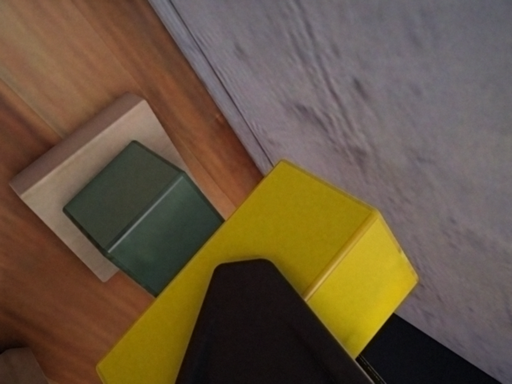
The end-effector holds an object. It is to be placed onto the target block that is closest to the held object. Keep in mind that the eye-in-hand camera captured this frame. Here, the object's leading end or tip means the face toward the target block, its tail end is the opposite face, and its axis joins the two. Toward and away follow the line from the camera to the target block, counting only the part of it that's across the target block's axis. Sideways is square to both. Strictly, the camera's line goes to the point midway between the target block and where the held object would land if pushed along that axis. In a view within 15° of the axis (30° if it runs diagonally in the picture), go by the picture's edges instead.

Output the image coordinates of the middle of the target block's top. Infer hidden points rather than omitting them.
(176, 243)

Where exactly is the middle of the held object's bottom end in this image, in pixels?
(225, 286)

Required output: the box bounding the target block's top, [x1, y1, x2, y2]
[100, 169, 238, 310]

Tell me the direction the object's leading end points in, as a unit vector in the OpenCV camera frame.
[-0.58, -0.38, 0.72]

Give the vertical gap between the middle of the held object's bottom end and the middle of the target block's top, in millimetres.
23

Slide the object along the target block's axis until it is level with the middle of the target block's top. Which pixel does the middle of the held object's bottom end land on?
(175, 243)

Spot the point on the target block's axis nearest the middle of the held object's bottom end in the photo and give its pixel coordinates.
(225, 285)

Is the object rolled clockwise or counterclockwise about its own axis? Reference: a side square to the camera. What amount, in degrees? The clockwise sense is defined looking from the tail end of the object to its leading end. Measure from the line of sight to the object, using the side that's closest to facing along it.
3° counterclockwise

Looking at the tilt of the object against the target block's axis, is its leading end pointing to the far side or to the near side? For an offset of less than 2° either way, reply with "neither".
neither

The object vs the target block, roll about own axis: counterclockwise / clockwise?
Counterclockwise

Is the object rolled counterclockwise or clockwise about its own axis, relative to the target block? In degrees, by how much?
4° counterclockwise

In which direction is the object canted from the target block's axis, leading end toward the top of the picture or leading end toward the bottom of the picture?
Up

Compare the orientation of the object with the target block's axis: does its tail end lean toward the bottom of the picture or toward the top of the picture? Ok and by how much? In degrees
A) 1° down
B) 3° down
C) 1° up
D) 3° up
B

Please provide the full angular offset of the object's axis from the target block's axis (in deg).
3
